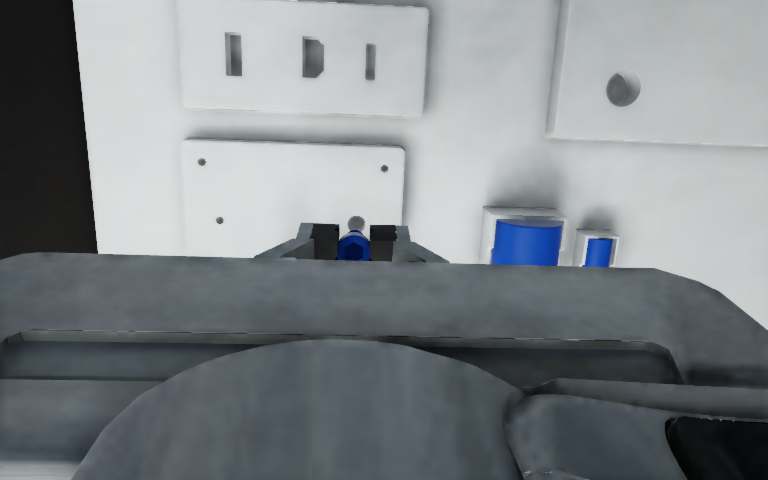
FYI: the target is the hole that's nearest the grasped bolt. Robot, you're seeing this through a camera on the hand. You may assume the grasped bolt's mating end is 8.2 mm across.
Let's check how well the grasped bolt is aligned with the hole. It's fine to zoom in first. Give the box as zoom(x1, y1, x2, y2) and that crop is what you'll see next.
zoom(310, 170, 410, 270)
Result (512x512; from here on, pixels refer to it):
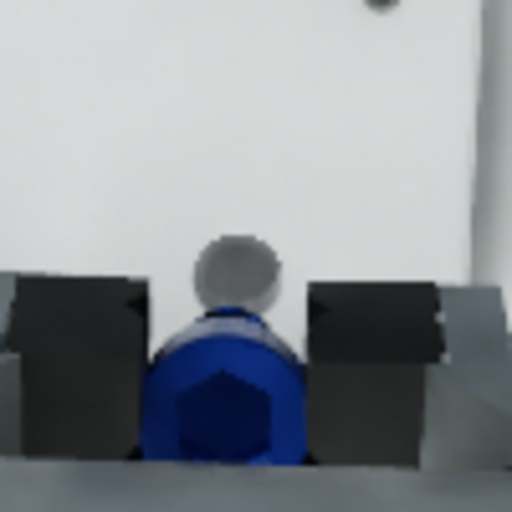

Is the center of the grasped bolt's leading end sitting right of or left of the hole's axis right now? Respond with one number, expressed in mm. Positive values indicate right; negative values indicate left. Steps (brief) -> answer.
Leading end at (229, 354), hole at (237, 278)
Gap along the axis ≈ 47.7 mm
Pushed straight in, it lands at (235, 239)
Its miss has a component of 2.2 px left
Scale that way ≈ 9.97 px/mm
Offset = 2.2 / 9.97 = 0.2 mm
Answer: -0.2

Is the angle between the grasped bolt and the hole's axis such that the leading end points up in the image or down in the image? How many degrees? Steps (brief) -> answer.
Leading end at (229, 354)
20 mm back along its center line: (226, 401)
If it were straight, that would be at (226, 419)
The difference has a component of 18.3 px up in the image
At about 12.87 px/mm, that's 18.3 / 12.87 = 1.4 mm
Its tail end leans asin(1.4 / 20) = 4° that way, so its leading end points down in the image
Answer: 4 degrees down

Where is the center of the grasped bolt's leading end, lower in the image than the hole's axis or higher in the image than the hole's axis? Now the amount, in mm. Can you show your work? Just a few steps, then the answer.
Leading end at (229, 354), hole at (237, 278)
Gap along the axis ≈ 47.7 mm
Pushed straight in, it lands at (235, 239)
Its miss has a component of 39.0 px up in the image
Scale that way ≈ 9.75 px/mm
Offset = 39.0 / 9.75 = 4.0 mm
Answer: 4.0 mm higher

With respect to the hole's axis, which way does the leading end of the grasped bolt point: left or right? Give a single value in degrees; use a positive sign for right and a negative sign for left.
0

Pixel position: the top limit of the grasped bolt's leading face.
(229, 305)

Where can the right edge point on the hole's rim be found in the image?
(282, 278)

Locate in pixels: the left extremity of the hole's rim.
(193, 279)

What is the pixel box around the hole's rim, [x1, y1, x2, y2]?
[193, 235, 281, 321]

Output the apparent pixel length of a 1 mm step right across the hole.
9.9

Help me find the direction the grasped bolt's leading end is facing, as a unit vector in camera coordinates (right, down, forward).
[-0.04, -0.17, 0.98]
